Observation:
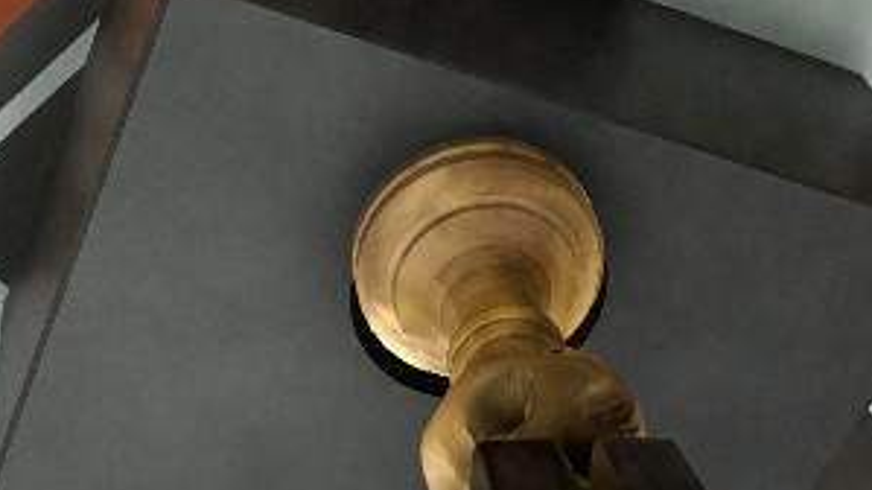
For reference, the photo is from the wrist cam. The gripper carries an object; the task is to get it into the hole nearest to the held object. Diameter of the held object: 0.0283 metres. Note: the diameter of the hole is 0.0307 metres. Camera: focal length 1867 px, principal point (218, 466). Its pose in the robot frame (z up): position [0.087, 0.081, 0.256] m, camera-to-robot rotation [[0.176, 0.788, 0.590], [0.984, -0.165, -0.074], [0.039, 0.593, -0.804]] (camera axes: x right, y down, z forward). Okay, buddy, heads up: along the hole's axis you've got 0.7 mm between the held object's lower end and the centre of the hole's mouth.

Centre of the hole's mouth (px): (478, 292)
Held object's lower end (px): (472, 245)
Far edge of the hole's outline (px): (508, 393)
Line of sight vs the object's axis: 29.4 deg
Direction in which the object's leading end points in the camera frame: [-0.03, -0.57, 0.82]
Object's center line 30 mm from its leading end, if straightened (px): (515, 389)
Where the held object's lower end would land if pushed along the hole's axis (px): (471, 242)
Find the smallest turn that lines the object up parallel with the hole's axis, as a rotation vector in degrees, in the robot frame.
[0, 2, 0]
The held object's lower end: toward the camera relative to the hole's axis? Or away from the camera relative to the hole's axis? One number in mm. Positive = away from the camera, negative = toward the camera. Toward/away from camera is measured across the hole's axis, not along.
-7.0
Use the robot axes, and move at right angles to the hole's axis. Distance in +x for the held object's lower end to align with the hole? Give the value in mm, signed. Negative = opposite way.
7.0
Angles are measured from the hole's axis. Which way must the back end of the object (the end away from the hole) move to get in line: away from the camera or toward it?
Away from the camera
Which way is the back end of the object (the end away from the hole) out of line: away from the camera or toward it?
Toward it
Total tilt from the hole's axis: 1.8 deg
